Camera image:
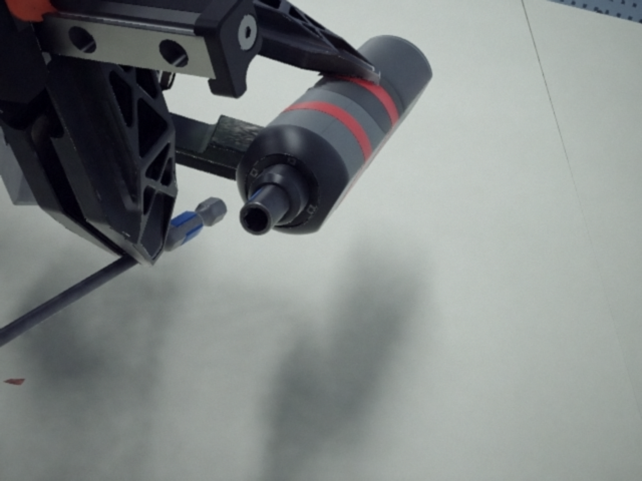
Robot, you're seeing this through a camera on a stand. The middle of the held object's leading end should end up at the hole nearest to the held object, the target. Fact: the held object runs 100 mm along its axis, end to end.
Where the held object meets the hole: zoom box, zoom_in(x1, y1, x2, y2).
zoom_in(150, 140, 310, 300)
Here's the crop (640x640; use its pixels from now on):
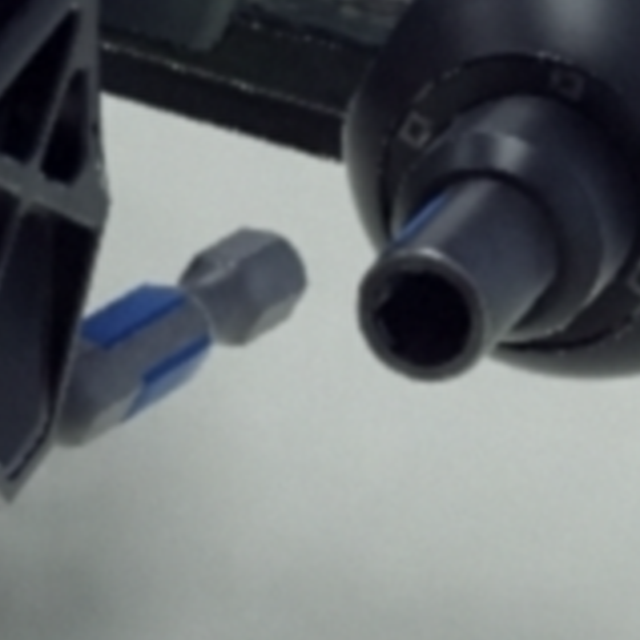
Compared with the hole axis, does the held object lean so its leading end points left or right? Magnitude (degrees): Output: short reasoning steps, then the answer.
Leading end at [273, 267]
20 mm back along its center line: [104, 370]
If it were straight, that would be at [164, 372]
The difference has a component of 63.8 px left
At about 14.28 px/mm, that's 63.8 / 14.28 = 4.5 mm
Its tail end leans asin(4.5 / 20) = 13° that way, so its leading end points right
=> 13° right
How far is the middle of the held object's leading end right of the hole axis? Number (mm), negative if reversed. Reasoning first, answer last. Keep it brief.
Leading end at [273, 267], hole at [422, 318]
Gap along the axis ≈ 7.5 mm
Pushed straight in, it lands at [311, 231]
Its miss has a component of 108.6 px left
Scale that way ≈ 13.41 px/mm
Offset = 108.6 / 13.41 = 8.1 mm
=> -8.1
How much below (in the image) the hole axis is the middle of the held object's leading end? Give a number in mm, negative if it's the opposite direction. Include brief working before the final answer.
Leading end at [273, 267], hole at [422, 318]
Gap along the axis ≈ 7.5 mm
Pushed straight in, it lands at [311, 231]
Its miss has a component of 75.3 px up in the image
Scale that way ≈ 13.23 px/mm
Offset = 75.3 / 13.23 = 5.7 mm
=> -5.7
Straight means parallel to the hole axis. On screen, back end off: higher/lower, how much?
Lower, 2°
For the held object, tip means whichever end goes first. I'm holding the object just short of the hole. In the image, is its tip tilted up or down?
Up
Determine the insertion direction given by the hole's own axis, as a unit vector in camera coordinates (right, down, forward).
[0.28, -0.37, 0.89]
